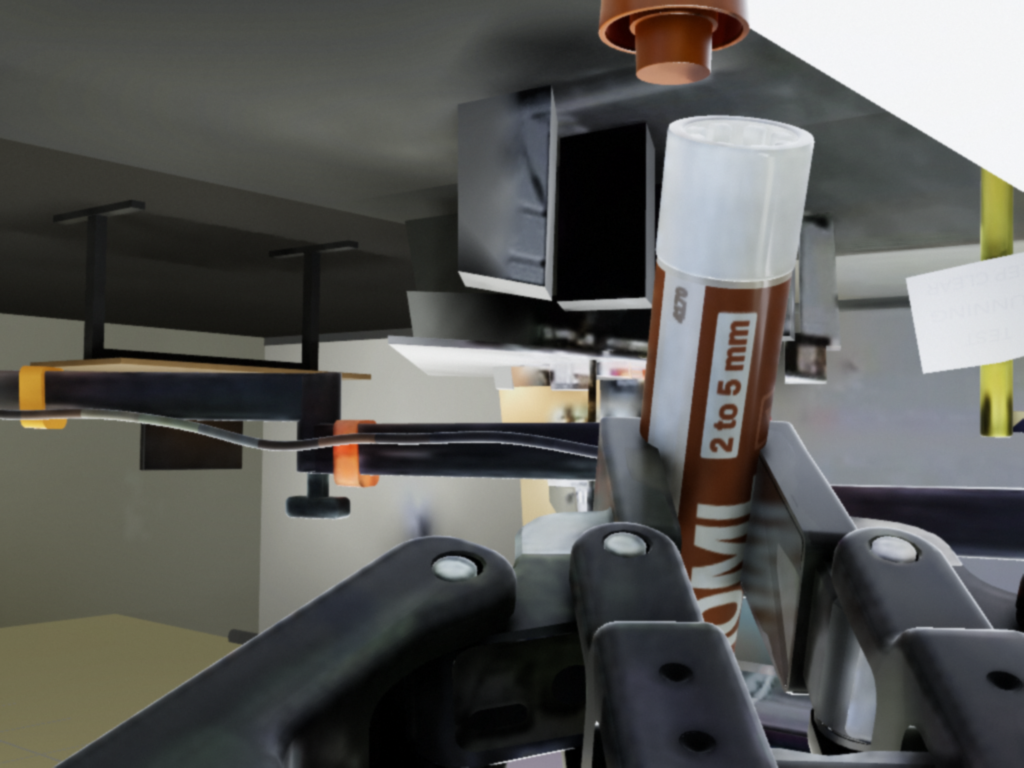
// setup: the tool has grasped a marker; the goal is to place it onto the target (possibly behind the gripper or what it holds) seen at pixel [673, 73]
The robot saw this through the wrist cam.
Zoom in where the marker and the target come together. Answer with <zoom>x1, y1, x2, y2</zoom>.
<zoom>540, 0, 920, 380</zoom>
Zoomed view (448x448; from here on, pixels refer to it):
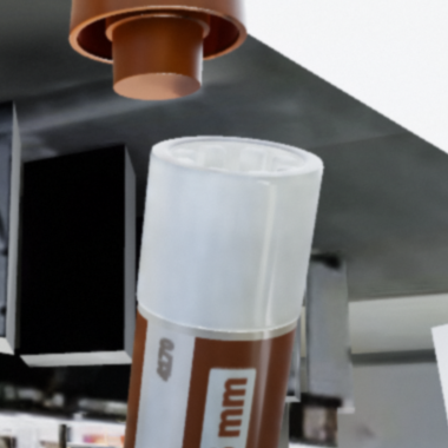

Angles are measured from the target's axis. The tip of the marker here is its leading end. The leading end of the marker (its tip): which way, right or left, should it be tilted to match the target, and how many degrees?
Left, 6.1°

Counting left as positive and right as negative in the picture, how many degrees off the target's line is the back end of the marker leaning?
6.1°

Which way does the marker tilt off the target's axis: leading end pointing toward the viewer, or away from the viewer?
Toward

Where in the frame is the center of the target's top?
(157, 87)

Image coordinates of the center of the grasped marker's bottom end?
(236, 154)

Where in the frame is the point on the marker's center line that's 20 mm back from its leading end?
(214, 334)

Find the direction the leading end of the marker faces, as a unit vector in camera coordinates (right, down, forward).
[0.04, -0.90, -0.43]

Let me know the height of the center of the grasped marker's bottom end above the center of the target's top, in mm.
7.4

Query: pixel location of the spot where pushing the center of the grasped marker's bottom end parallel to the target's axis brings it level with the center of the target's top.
(237, 84)

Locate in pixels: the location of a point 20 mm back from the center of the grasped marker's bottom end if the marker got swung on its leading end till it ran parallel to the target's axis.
(235, 345)
